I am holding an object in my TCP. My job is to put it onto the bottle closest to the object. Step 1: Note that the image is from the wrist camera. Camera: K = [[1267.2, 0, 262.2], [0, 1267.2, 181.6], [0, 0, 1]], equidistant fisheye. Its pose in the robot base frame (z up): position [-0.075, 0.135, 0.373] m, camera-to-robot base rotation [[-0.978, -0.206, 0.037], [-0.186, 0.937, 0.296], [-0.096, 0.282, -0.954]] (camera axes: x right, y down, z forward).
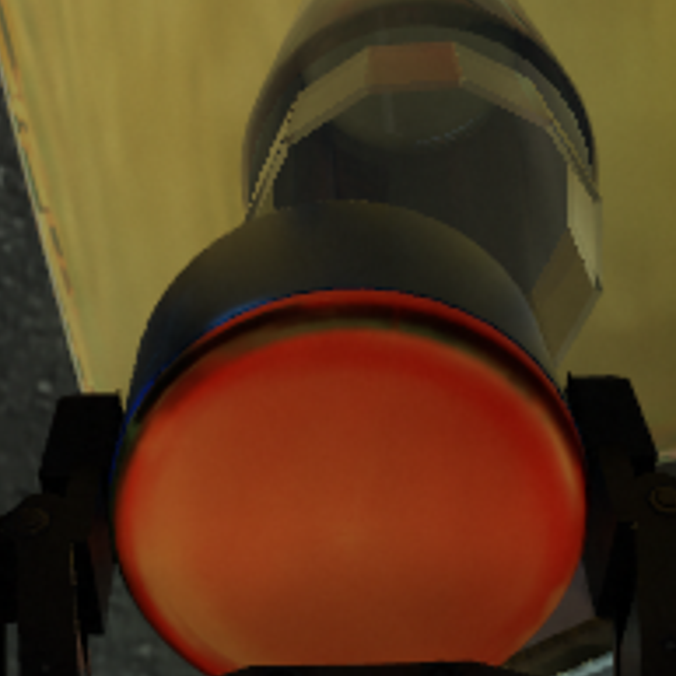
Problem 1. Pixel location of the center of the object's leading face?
(341, 396)

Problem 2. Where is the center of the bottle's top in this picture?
(425, 257)

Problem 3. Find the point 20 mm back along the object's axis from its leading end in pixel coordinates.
(345, 456)

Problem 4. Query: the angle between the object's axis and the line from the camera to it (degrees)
24°

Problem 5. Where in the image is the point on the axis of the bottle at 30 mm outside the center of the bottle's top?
(430, 334)

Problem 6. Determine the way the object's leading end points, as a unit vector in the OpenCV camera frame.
[0.03, -0.25, 0.97]

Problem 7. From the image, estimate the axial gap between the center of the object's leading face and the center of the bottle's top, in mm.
9.1 mm

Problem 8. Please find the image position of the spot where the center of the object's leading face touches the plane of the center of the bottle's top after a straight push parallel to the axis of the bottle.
(343, 371)

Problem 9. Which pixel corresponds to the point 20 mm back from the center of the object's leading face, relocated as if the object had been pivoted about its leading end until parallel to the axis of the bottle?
(335, 460)

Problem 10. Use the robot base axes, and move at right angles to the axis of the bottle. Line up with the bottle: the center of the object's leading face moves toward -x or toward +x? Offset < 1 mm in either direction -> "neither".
-x

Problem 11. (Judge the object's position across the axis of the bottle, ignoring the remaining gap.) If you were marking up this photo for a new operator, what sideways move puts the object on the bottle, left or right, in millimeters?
Right, 12.4 mm

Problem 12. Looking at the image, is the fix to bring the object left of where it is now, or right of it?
The fix is to bring it right.

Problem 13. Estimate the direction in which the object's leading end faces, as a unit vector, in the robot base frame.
[0.06, 0.04, -1.00]

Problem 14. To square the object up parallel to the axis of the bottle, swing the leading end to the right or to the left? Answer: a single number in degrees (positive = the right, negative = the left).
+4

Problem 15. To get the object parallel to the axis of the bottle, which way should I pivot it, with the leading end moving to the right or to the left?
Right

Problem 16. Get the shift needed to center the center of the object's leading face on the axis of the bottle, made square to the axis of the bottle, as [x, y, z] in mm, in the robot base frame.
[-8.2, -21.6, 0.0]

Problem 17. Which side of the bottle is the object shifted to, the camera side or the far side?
The far side, 19.5 mm.

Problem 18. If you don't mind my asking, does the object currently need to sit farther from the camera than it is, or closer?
closer

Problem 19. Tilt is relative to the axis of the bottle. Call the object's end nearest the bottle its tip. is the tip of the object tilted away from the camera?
yes

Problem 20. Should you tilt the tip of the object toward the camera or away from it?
toward

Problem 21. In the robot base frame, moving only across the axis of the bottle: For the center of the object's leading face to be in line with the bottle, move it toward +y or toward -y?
-y

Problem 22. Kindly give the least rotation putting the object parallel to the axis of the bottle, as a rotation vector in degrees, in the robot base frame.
[-3, 4, 0]
